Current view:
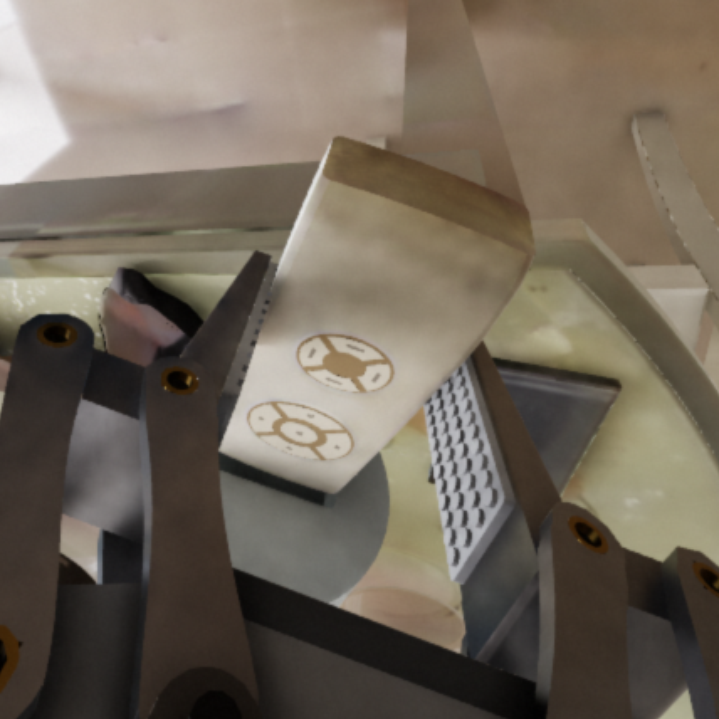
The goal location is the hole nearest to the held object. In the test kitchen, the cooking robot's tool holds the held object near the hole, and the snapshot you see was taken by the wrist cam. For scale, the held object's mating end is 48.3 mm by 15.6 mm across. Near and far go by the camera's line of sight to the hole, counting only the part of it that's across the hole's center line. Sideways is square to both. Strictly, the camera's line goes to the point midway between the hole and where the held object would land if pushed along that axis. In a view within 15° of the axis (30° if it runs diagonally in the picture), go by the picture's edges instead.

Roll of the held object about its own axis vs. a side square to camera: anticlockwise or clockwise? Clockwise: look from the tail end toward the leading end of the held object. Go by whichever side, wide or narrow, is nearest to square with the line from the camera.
Anticlockwise
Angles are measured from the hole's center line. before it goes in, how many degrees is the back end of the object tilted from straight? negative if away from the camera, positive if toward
+6°
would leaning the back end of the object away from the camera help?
yes
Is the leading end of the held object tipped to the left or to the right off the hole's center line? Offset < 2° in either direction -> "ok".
Left
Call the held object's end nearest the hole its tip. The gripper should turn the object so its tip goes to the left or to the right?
So the tip goes to the right.
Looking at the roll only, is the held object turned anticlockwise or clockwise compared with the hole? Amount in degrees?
1° clockwise
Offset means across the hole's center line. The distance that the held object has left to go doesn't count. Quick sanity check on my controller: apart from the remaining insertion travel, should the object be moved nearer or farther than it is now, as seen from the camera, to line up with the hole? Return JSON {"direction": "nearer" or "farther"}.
{"direction": "nearer"}
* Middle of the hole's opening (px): (272,465)
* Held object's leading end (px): (275,456)
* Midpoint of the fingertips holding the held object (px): (351,328)
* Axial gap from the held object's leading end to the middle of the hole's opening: 2.9 mm
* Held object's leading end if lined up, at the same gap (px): (274,461)
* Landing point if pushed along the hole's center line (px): (273,460)
